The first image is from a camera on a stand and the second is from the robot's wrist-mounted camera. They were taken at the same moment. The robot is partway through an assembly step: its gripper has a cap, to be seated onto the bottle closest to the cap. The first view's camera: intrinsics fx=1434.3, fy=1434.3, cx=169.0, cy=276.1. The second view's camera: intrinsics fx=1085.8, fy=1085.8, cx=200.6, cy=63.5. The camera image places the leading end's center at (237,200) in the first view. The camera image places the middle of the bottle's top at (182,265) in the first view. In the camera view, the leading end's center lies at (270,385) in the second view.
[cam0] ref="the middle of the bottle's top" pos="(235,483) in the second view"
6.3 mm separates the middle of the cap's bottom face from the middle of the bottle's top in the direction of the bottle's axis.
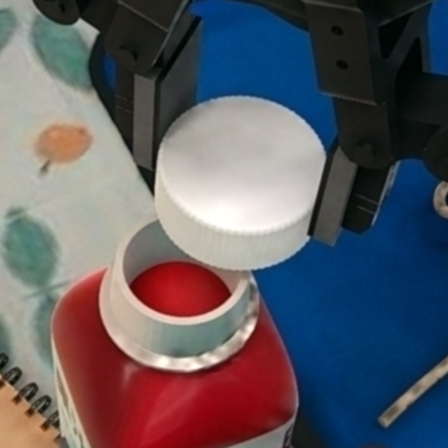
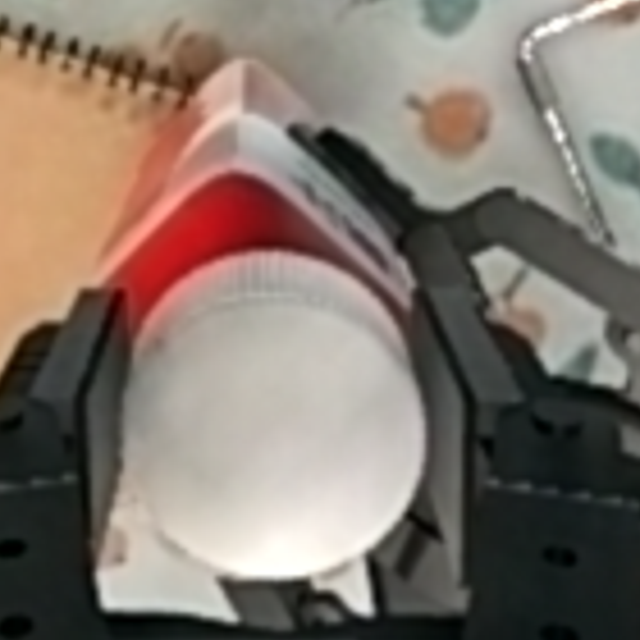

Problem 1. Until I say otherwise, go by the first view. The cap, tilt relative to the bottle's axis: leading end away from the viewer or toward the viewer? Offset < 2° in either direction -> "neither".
neither
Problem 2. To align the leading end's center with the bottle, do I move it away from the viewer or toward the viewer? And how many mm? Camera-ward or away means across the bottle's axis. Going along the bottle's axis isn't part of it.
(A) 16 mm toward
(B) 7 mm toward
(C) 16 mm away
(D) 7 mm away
A
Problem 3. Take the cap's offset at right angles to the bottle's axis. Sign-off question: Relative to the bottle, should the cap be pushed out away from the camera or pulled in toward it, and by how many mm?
In toward the camera, 16 mm
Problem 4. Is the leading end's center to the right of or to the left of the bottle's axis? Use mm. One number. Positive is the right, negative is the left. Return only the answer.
+12
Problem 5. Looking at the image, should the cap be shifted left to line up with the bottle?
Yes
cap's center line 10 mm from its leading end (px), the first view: (241,176)
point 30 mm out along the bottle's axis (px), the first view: (188,197)
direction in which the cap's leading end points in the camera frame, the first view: [-0.04, 0.52, 0.85]
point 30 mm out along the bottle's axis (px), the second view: (232,613)
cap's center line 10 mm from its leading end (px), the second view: (270,418)
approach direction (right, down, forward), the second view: [0.05, -0.17, 0.98]
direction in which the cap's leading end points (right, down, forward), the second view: [0.05, -0.16, 0.99]
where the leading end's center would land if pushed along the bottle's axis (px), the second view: (269,366)
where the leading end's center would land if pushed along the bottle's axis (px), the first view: (235,214)
